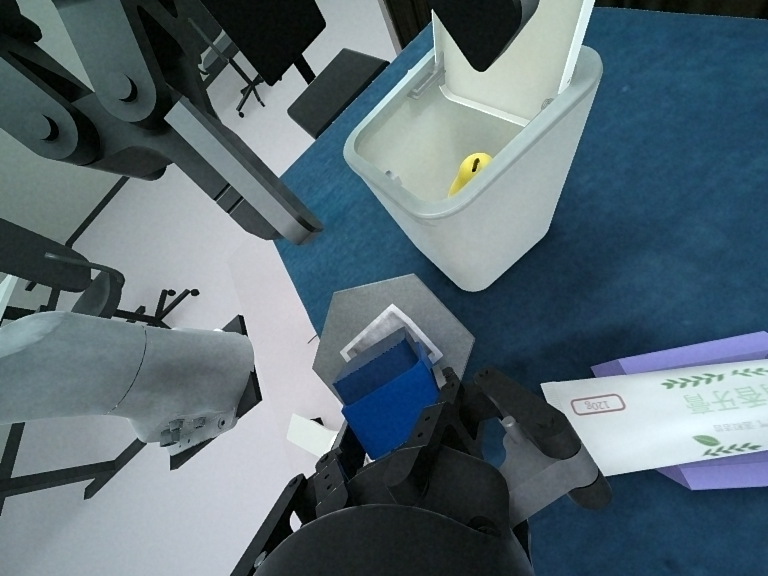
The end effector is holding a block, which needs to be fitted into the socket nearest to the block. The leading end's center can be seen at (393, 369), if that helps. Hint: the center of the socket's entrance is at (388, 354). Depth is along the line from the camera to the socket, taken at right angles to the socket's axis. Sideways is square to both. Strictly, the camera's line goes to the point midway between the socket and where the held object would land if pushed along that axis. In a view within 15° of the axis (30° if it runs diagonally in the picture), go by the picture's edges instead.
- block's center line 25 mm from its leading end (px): (392, 379)
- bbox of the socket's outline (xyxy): [344, 308, 435, 399]
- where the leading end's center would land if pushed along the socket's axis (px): (395, 363)
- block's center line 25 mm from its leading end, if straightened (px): (389, 379)

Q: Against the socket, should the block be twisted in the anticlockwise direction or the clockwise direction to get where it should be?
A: anticlockwise

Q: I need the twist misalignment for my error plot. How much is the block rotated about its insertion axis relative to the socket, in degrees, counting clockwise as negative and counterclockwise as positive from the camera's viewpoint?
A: -10°

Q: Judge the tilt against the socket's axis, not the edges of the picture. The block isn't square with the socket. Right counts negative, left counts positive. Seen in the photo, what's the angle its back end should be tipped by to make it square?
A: 4°

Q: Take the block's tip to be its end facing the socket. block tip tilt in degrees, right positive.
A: -4

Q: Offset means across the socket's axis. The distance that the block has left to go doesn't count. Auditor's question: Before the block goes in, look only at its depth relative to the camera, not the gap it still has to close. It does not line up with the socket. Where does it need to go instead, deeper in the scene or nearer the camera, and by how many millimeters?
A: Nearer the camera, 4.6 mm

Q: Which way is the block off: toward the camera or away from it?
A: Away from the camera, 4.6 mm.

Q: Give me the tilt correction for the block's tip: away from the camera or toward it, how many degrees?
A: Toward the camera, 3°
